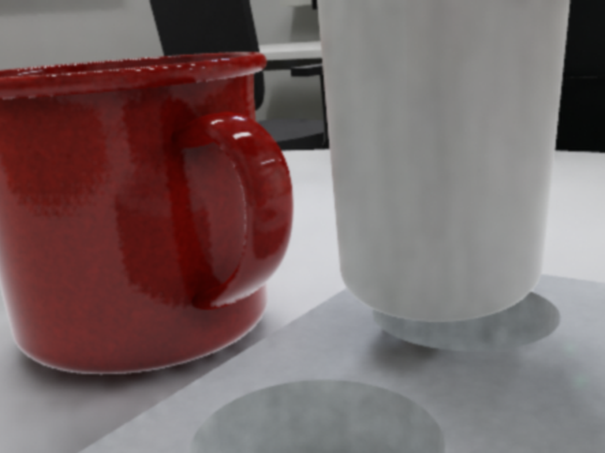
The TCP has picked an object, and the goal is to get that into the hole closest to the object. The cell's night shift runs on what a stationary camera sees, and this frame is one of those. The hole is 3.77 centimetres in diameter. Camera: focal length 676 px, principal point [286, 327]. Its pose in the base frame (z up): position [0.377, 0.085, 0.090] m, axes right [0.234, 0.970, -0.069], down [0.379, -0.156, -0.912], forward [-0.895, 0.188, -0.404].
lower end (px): [438, 274]
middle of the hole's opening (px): [463, 311]
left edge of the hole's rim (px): [372, 309]
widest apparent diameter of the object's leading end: 196 px
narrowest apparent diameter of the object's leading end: 94 px
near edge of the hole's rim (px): [463, 351]
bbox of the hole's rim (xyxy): [372, 280, 560, 350]
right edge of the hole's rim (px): [560, 313]
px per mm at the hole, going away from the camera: 1.9
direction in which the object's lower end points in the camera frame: [0.12, 0.83, 0.54]
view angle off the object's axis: 61°
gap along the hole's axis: 11.6 mm
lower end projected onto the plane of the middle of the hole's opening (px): [437, 330]
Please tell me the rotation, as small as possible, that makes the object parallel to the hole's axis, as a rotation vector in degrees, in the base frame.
[-5, -8, 0]
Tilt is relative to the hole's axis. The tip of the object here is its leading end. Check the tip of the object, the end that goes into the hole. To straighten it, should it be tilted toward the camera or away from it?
Toward the camera
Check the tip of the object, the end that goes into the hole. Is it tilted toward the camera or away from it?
Away from it
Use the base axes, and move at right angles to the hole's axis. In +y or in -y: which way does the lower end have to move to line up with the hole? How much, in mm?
+y, 9.1 mm
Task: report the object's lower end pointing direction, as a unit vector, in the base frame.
[-0.14, 0.09, -0.99]
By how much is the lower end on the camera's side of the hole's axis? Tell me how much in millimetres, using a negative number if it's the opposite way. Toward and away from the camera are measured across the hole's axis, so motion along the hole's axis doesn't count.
10.1
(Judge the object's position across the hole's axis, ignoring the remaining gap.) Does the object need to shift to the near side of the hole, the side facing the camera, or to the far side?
far
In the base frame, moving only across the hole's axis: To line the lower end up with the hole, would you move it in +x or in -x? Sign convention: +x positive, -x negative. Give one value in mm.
-6.7
